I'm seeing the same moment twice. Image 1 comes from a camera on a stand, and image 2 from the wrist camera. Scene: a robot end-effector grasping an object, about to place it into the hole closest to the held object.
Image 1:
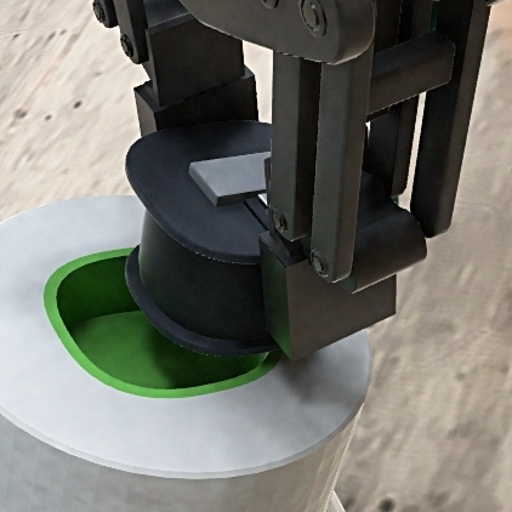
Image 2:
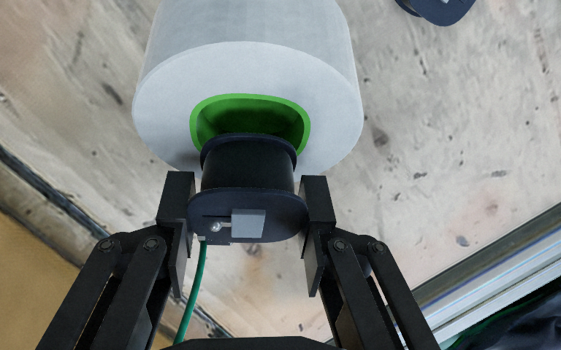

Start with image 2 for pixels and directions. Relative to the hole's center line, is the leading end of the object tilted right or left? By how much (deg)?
0°
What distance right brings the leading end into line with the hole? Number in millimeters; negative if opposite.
0.3
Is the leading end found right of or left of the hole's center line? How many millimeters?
left, 0.3 mm
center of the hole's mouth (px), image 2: (250, 135)
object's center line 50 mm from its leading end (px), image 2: (244, 323)
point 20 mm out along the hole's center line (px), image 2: (248, 192)
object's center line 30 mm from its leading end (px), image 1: (258, 135)
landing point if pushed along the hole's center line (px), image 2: (248, 154)
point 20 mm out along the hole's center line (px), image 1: (186, 215)
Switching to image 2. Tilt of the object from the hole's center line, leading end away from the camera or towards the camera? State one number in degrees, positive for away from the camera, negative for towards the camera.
2
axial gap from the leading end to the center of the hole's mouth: 3.1 mm
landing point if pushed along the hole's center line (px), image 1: (222, 306)
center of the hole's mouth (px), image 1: (164, 316)
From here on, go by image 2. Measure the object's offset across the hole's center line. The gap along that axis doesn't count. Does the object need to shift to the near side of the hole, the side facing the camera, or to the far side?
near
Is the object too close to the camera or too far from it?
Too far
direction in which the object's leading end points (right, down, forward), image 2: [-0.03, -0.85, 0.53]
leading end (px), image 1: (225, 291)
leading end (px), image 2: (248, 161)
